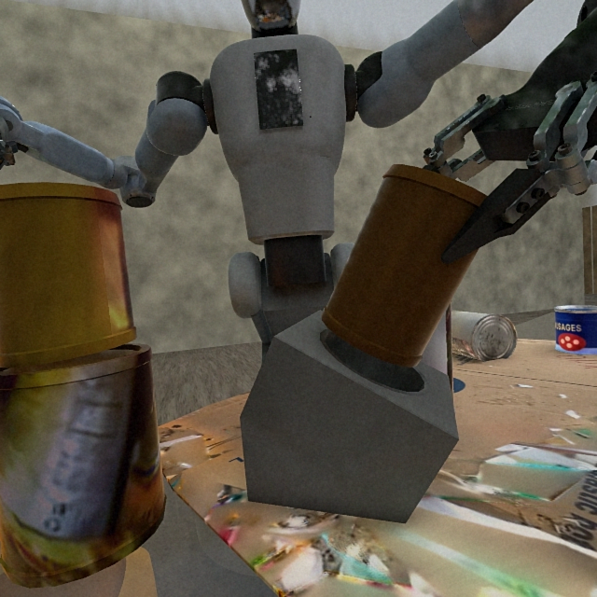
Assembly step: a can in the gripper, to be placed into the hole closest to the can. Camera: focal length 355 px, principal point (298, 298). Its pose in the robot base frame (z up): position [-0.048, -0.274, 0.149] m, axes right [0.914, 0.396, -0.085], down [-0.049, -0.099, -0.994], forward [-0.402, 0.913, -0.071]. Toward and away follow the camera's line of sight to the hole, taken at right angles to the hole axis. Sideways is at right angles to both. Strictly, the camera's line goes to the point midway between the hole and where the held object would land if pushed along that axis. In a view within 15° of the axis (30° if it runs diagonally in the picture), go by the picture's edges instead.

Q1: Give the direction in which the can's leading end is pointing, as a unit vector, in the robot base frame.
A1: [-0.49, -0.02, -0.87]

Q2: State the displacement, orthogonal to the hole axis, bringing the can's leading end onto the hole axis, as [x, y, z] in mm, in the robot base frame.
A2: [8.0, 1.2, -4.6]

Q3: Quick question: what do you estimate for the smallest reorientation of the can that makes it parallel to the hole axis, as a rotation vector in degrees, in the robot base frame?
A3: [1, 0, -1]

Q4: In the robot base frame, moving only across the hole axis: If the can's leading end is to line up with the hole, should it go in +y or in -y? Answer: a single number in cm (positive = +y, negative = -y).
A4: 0.12

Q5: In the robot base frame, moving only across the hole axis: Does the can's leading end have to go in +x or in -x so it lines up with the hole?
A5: +x

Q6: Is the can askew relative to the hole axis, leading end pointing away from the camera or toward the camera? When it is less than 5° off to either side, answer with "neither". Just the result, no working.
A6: neither
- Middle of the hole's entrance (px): (373, 358)
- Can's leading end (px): (368, 338)
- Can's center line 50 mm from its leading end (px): (401, 272)
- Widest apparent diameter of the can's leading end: 107 px
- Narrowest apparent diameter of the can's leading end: 27 px
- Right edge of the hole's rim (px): (425, 385)
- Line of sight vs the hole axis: 71°
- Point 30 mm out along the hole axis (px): (393, 320)
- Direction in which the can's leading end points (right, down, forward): [-0.38, 0.89, 0.24]
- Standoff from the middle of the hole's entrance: 1.06 cm
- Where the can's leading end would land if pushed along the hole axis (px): (361, 352)
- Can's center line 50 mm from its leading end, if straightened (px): (401, 272)
